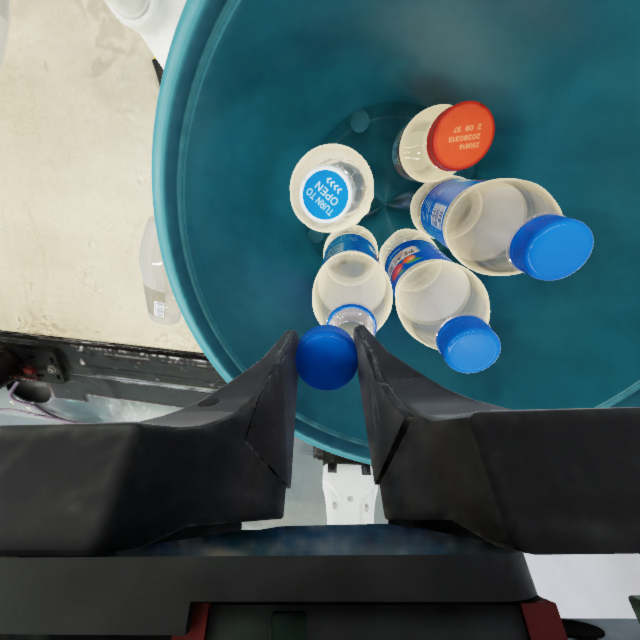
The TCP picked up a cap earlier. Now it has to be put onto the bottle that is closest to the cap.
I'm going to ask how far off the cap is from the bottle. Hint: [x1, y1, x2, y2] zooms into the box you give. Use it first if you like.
[260, 270, 390, 400]
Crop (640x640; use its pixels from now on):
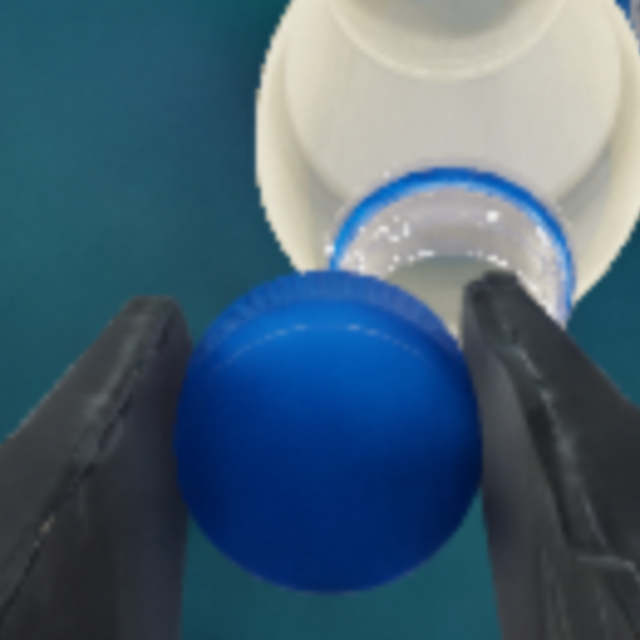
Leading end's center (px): (328, 412)
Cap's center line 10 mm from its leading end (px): (328, 446)
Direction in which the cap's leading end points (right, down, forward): [0.02, -0.22, 0.98]
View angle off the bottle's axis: 30°
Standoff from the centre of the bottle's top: 21.3 mm
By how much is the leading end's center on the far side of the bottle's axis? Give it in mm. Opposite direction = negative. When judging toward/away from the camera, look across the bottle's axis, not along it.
-2.8
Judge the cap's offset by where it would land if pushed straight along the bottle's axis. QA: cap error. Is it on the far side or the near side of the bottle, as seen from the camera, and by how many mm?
Near side, 2.8 mm
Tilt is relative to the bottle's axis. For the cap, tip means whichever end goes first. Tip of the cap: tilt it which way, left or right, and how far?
4° to the right
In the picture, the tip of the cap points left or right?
left
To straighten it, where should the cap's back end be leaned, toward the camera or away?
It should be leaned away from the camera.
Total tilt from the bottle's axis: 15°
